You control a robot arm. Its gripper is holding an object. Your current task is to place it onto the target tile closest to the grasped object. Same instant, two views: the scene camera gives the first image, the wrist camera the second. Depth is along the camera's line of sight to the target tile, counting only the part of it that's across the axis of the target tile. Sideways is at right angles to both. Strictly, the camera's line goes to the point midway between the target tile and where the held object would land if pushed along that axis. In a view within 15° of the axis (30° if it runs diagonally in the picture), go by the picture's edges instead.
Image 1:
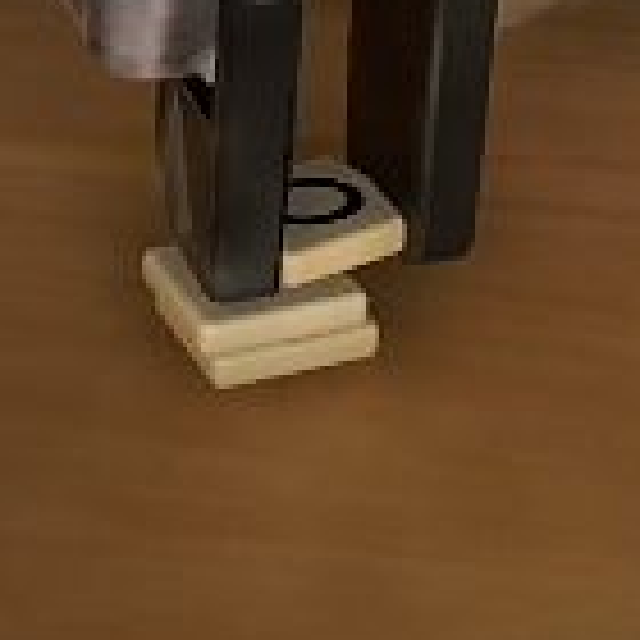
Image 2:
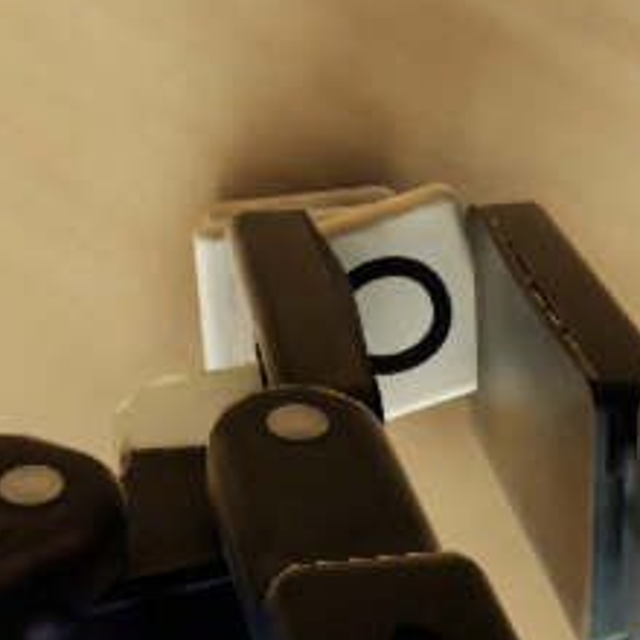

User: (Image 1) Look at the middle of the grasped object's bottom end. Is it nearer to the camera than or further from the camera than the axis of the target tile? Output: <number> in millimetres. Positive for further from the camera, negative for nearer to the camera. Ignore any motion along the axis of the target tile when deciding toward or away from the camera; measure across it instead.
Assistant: 4.0
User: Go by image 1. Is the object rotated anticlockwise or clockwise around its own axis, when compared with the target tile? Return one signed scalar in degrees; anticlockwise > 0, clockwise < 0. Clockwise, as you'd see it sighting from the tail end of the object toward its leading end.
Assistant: 12.7
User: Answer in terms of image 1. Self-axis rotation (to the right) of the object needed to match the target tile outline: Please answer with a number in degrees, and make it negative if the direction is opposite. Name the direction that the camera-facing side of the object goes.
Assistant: -12.7
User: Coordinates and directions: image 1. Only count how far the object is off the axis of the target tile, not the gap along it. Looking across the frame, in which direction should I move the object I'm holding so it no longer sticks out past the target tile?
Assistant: To the left.
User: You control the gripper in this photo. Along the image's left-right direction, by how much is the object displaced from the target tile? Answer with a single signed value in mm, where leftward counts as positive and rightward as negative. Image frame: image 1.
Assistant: -5.7 mm
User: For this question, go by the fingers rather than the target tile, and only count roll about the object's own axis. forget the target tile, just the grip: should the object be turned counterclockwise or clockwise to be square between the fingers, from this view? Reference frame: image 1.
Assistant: clockwise
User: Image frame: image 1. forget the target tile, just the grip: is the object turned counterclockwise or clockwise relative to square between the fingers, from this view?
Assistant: counterclockwise
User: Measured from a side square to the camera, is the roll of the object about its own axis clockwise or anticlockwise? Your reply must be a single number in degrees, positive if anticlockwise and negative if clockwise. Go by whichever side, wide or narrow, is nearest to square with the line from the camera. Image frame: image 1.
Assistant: 35.7
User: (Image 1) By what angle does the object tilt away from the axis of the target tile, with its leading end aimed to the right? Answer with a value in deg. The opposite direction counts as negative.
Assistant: 0.9
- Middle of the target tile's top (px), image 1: (254, 269)
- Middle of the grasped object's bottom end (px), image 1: (309, 235)
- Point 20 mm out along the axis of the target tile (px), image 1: (257, 97)
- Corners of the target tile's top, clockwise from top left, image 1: (138, 245), (303, 215), (373, 294), (201, 328)
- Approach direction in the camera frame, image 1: [-0.07, 0.91, 0.40]
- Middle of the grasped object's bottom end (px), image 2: (379, 302)
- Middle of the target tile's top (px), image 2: (304, 319)
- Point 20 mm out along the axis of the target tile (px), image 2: (345, 399)
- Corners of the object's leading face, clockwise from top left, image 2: (252, 240), (445, 175), (505, 364), (314, 428)
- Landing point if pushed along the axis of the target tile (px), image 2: (375, 295)
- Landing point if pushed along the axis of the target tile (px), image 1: (309, 251)
